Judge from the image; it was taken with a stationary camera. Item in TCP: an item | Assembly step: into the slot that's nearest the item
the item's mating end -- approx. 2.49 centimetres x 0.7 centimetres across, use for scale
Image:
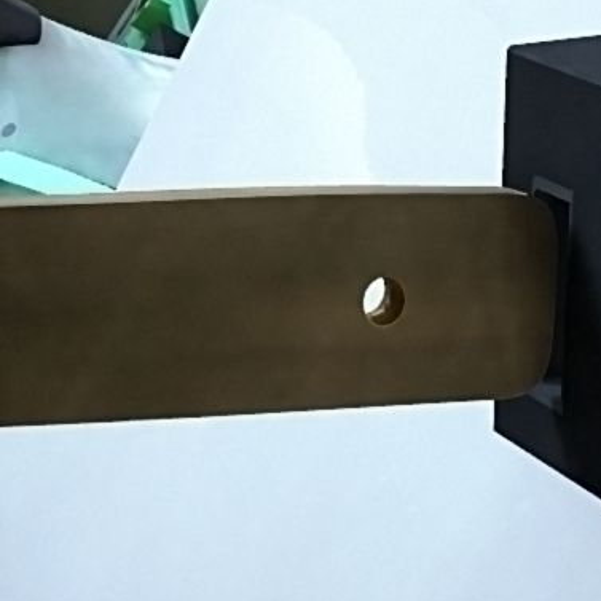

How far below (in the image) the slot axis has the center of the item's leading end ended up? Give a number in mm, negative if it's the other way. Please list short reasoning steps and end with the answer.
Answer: Leading end at (543,290), slot at (546,294)
Gap along the axis ≈ 1.0 mm
Pushed straight in, it lands at (550,289)
Its miss has a component of 4.3 px up in the image
Scale that way ≈ 8.21 px/mm
Offset = 4.3 / 8.21 = 0.5 mm
=> -0.5
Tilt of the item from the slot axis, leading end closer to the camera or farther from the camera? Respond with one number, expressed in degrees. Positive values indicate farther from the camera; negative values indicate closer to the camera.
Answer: -7
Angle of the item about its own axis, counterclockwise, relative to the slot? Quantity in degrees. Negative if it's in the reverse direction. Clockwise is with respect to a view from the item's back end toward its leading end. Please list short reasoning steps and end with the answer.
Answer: Across its leading end, its midline runs from (537,375) to (548,204)
Matched to the slot, that would run from (533,372) to (553,206)
So it's rolled about 7° counterclockwise
=> 7
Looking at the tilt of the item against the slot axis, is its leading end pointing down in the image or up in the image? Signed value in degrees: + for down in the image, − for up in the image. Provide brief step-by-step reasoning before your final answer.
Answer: Leading end at (543,290)
50 mm back along its center line: (131,305)
If it were straight, that would be at (158,371)
The difference has a component of 70.8 px up in the image
At about 9.31 px/mm, that's 70.8 / 9.31 = 7.6 mm
Its back end leans asin(7.6 / 50) = 9° that way, so its leading end points down in the image
=> 9
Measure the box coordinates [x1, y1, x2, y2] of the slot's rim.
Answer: [524, 185, 570, 401]
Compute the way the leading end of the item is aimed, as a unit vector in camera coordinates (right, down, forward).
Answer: [0.88, -0.02, 0.48]
